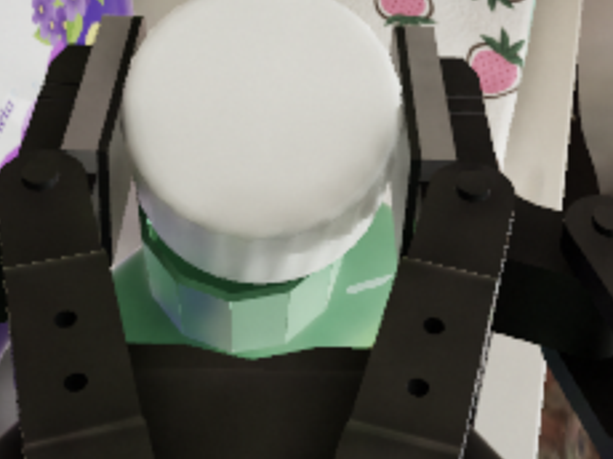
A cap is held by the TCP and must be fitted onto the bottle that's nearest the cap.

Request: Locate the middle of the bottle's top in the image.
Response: (243, 194)

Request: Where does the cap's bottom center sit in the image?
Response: (262, 162)

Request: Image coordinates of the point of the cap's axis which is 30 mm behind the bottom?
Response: (264, 109)

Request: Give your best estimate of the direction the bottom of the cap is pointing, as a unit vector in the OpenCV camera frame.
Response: [-0.08, 0.44, 0.89]

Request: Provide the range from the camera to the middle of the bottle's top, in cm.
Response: 22.1 cm

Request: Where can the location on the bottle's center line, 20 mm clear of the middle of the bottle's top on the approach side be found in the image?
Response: (243, 145)

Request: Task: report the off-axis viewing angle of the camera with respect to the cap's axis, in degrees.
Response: 15°

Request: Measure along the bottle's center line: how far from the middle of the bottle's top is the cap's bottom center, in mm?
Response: 5 mm

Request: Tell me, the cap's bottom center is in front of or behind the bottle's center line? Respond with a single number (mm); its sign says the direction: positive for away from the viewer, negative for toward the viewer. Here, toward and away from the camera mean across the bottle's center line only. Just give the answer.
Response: 4

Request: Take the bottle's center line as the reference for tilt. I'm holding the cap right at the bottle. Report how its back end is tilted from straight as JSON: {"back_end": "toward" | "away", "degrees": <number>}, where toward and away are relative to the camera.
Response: {"back_end": "toward", "degrees": 9}
